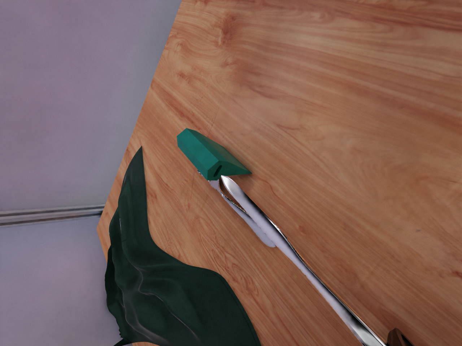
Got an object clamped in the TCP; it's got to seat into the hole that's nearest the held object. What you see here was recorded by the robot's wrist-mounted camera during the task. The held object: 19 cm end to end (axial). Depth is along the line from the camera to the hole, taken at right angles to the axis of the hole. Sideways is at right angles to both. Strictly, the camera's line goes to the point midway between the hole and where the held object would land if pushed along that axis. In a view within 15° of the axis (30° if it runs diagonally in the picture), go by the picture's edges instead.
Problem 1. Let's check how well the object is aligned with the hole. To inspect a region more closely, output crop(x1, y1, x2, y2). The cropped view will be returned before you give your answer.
crop(170, 130, 270, 230)
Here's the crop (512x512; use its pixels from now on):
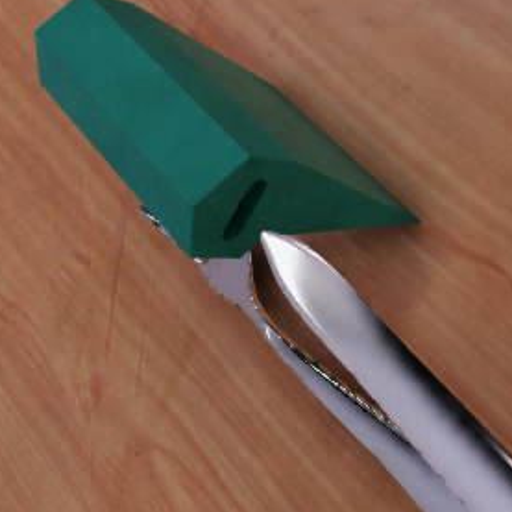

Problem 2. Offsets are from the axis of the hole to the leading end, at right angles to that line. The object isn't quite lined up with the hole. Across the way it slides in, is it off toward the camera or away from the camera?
toward

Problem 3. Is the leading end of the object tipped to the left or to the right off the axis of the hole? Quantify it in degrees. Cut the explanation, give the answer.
right, 1.1 deg

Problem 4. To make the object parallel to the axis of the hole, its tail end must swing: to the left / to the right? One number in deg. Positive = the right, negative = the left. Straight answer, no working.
1.1
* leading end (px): [263, 233]
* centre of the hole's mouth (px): [244, 210]
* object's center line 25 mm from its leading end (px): [347, 327]
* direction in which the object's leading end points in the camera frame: [-0.59, -0.62, 0.51]
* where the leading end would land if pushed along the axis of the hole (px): [233, 201]
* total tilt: 1.1 deg
